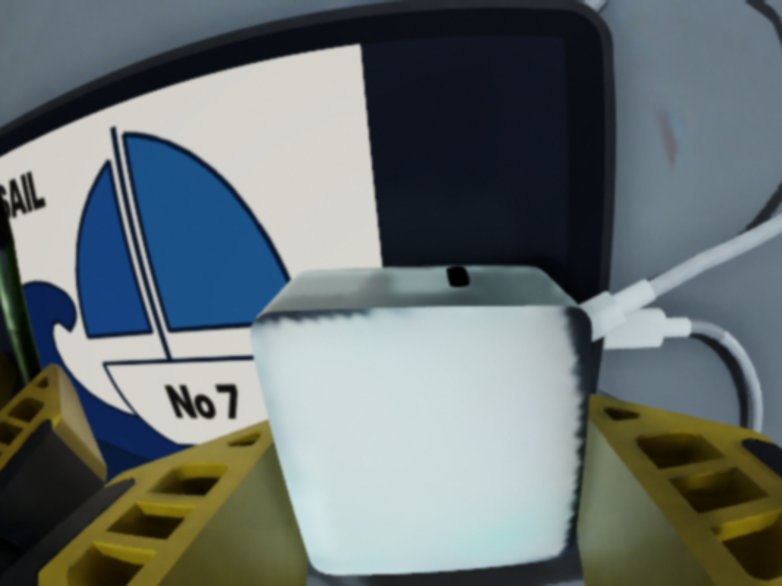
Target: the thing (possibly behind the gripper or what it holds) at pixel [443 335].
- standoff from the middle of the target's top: 25 mm
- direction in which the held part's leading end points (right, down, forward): [-0.01, -0.40, 0.91]
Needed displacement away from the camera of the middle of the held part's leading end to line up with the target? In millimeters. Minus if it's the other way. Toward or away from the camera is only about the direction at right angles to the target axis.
-1
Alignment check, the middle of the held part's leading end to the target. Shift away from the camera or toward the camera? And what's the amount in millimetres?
1 mm toward
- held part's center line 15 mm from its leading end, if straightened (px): (430, 438)
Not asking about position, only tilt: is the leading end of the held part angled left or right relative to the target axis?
left
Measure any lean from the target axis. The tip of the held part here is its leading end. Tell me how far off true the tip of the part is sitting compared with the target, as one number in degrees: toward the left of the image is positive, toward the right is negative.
2.9°
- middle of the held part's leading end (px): (431, 392)
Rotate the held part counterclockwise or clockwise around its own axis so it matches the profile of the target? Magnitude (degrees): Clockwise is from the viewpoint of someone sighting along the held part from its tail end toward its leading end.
0.8° counterclockwise
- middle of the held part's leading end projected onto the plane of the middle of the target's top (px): (432, 337)
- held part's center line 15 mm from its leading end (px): (434, 432)
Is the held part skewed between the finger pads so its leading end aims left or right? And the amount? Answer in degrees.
2.9° left
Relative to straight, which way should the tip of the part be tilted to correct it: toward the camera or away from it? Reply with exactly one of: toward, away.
toward
